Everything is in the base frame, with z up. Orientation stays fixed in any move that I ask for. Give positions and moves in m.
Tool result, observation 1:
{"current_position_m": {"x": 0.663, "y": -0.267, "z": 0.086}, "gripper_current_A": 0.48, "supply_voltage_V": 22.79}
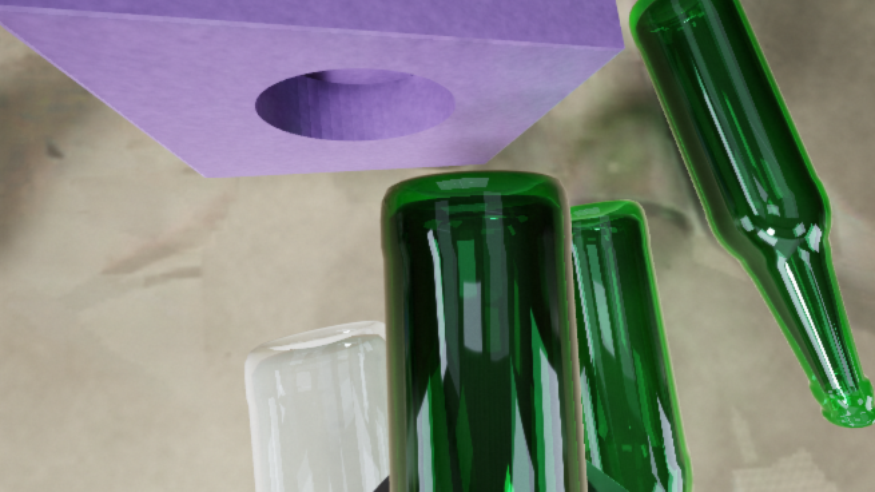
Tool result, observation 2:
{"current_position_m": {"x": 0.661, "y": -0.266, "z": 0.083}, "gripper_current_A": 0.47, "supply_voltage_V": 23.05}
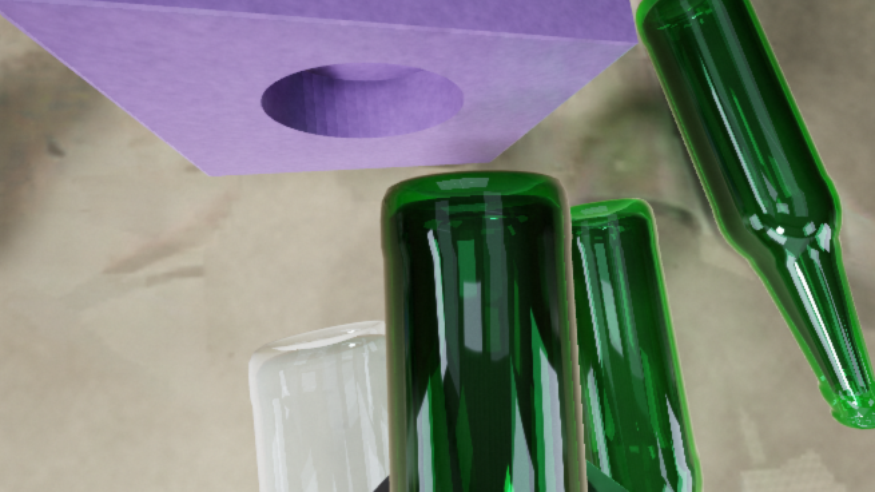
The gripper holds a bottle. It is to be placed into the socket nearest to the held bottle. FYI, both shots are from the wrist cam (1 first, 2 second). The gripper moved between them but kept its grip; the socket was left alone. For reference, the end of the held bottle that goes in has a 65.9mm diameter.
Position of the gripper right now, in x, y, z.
{"x": 0.661, "y": -0.266, "z": 0.083}
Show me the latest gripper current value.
0.47 A
